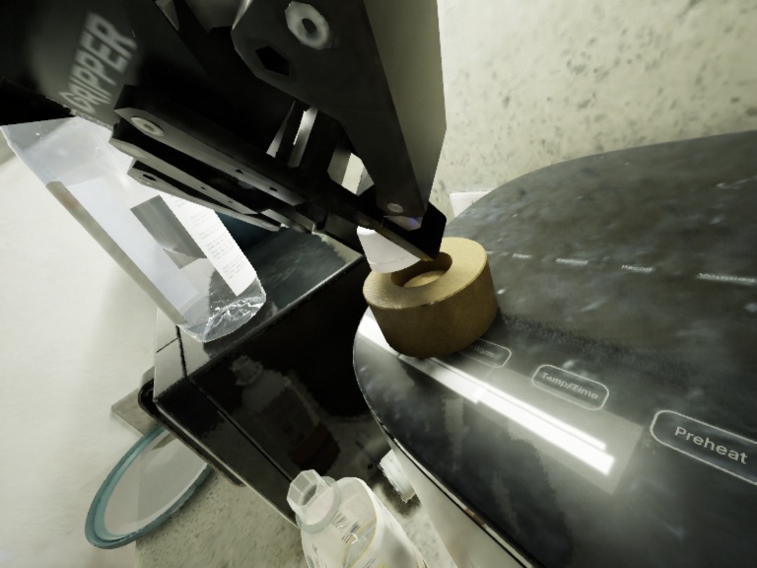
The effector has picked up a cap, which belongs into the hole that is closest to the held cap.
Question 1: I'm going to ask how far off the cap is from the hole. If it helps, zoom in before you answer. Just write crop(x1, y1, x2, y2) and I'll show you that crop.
crop(360, 220, 500, 360)
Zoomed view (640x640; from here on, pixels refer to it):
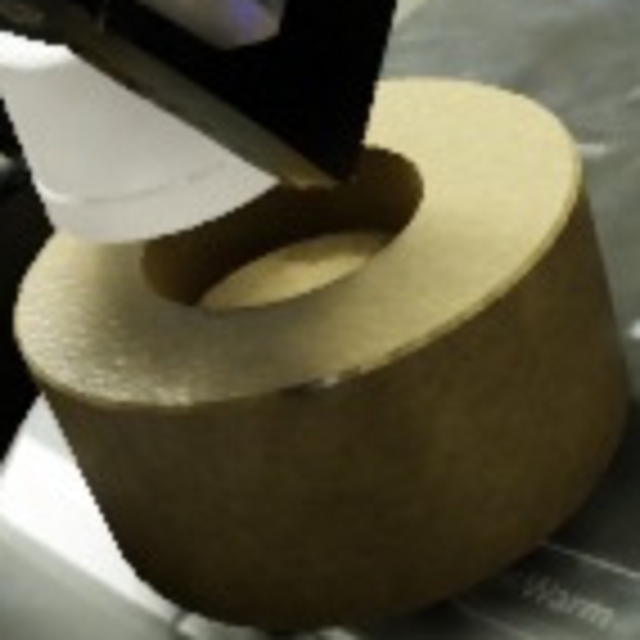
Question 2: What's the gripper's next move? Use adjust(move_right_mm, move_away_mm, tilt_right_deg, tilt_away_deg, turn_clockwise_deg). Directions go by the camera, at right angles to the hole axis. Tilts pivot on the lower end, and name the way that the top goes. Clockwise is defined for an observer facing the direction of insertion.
adjust(7.6, -1.1, -1, -1, 0)
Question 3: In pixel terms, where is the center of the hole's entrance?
x=278, y=221
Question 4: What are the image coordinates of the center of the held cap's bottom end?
x=180, y=166
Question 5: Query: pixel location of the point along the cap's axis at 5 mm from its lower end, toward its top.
x=164, y=124
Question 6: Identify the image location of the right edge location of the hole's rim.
x=418, y=168
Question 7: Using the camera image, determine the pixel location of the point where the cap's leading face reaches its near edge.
x=198, y=225
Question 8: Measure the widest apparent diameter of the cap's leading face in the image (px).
281
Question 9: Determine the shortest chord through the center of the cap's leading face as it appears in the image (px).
113
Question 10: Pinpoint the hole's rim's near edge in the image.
x=308, y=291
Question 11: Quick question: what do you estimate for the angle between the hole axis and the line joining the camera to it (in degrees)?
62
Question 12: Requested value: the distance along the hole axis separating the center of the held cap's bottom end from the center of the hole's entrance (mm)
9.5
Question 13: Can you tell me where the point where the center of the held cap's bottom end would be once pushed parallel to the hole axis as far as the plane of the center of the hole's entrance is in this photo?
x=209, y=241
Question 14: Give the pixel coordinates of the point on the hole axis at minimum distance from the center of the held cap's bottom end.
x=250, y=144
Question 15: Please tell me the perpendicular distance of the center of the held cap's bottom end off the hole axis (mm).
7.7
